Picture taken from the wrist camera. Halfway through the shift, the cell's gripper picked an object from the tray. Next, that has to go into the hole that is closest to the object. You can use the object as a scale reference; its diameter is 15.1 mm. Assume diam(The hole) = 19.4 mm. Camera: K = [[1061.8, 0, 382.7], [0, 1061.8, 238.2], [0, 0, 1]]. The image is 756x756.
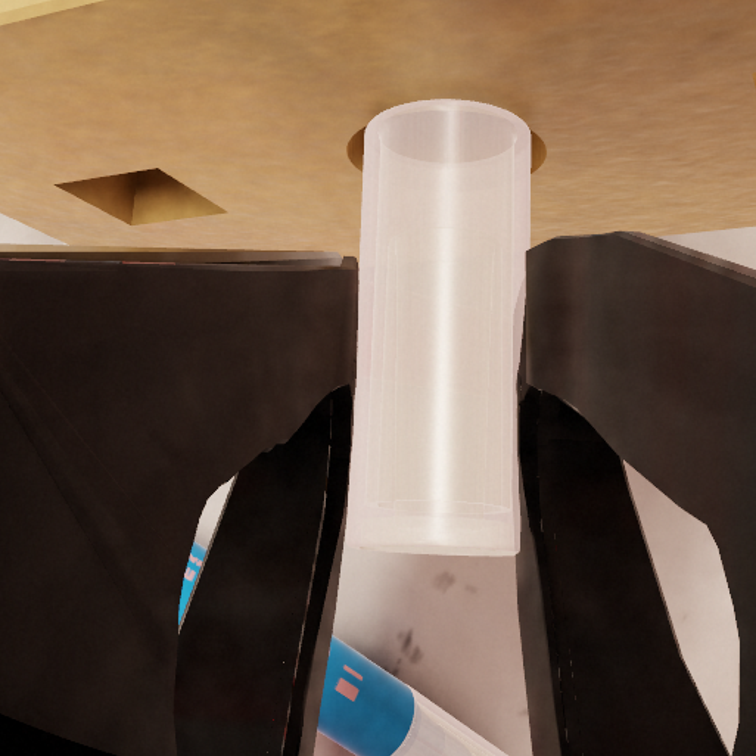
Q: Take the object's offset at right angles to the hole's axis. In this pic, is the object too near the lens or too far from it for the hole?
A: Too near
